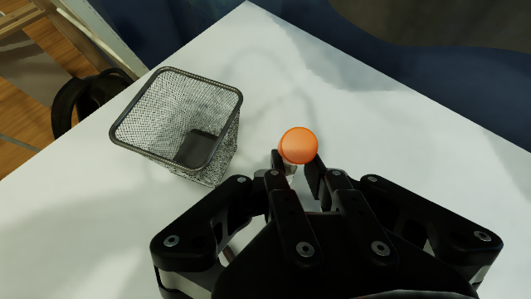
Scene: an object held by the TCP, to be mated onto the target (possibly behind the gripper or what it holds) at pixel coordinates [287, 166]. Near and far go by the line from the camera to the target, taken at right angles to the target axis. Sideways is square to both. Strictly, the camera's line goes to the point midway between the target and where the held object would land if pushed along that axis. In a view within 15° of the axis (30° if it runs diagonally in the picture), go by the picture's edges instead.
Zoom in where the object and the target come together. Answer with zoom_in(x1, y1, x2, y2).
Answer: zoom_in(250, 100, 350, 200)
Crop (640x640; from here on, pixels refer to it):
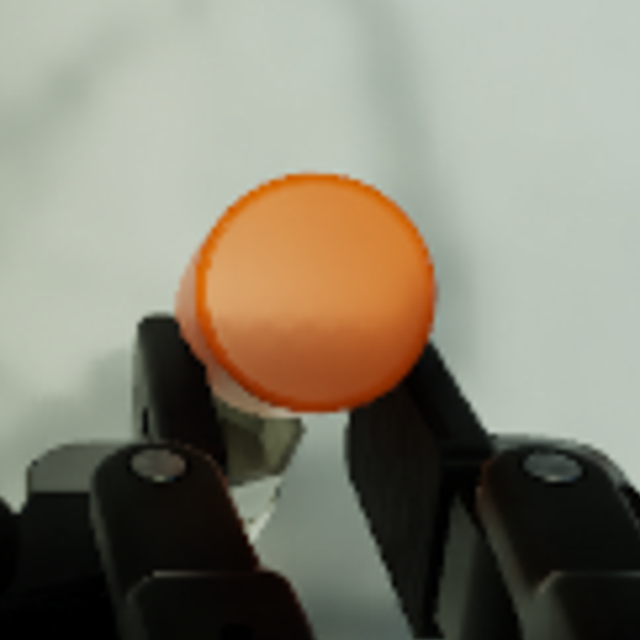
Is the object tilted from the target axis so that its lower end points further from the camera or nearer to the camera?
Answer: further
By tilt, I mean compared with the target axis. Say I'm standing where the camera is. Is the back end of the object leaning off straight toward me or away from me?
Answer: Toward
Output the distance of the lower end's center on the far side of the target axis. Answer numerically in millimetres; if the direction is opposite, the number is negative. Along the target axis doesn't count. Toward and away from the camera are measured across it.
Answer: -0.2
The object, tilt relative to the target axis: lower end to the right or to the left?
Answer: left
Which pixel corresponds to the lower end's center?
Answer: (277, 313)
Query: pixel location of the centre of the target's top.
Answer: (238, 422)
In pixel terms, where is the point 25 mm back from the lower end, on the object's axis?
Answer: (315, 292)
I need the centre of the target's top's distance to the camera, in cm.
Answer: 20.6 cm
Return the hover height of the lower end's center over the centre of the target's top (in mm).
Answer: 38.1 mm
